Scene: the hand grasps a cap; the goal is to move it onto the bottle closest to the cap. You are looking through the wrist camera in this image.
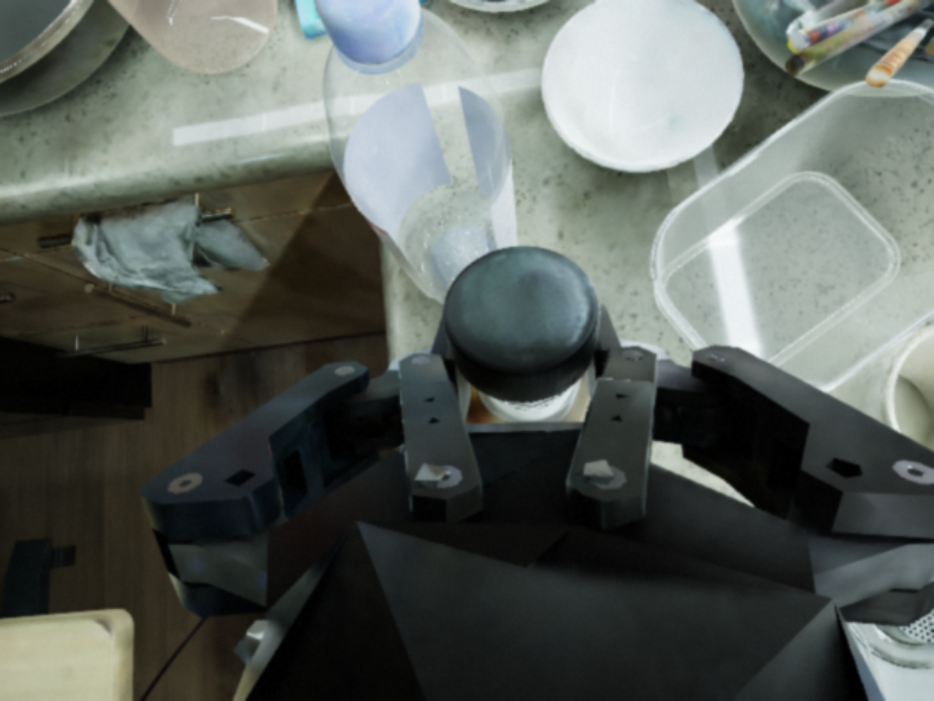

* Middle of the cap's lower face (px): (522,336)
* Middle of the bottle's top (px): (526,353)
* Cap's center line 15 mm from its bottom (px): (520,305)
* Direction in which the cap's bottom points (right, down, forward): [0.13, 0.52, 0.85]
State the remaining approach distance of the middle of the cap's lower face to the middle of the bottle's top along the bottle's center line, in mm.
Can't tell exactly when looking along the axis: roughly 22 to 41 mm. A look from the side would help.
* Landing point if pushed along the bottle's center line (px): (524,353)
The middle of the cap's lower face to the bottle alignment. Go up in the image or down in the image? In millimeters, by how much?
Down, 0.2 mm
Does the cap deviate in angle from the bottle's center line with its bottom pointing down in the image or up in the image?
Down
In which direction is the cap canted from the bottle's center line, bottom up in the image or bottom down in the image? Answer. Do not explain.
Down
